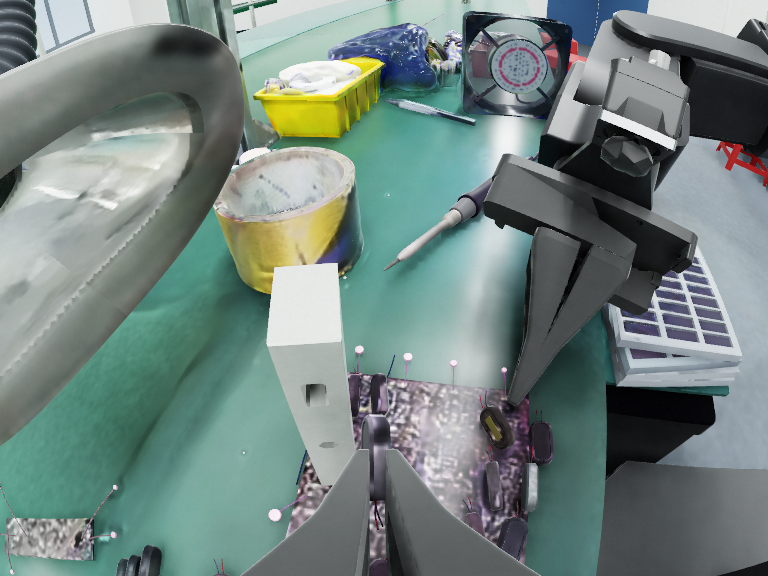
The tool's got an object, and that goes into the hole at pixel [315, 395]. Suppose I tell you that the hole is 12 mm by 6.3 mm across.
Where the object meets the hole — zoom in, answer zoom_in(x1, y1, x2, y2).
zoom_in(270, 350, 490, 570)
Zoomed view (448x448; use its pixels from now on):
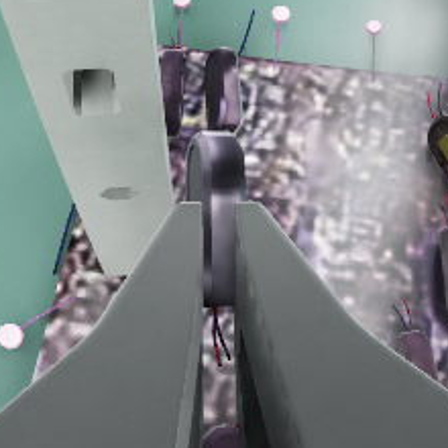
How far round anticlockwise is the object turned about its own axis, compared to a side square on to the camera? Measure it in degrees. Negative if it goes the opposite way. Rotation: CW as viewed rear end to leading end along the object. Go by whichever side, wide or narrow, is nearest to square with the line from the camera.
-14
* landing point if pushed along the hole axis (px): (208, 84)
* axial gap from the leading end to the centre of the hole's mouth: 7 mm
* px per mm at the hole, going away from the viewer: 3.9
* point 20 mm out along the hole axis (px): (97, 243)
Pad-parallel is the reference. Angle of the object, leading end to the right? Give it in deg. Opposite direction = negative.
0
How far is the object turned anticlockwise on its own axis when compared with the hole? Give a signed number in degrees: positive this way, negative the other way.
-13
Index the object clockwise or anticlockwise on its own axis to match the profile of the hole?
anticlockwise
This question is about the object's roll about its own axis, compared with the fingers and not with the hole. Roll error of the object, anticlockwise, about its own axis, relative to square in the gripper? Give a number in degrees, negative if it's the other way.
-14
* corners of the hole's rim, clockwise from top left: (60, 70), (112, 67), (121, 113), (74, 116)
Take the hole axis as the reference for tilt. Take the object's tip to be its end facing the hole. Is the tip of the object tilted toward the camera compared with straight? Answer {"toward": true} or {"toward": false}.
{"toward": true}
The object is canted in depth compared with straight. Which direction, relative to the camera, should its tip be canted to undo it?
Away from the camera
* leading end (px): (214, 132)
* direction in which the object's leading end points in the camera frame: [-0.01, -0.93, 0.36]
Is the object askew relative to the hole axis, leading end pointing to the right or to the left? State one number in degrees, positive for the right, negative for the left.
5
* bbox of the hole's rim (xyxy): [60, 67, 121, 116]
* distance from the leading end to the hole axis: 15 mm
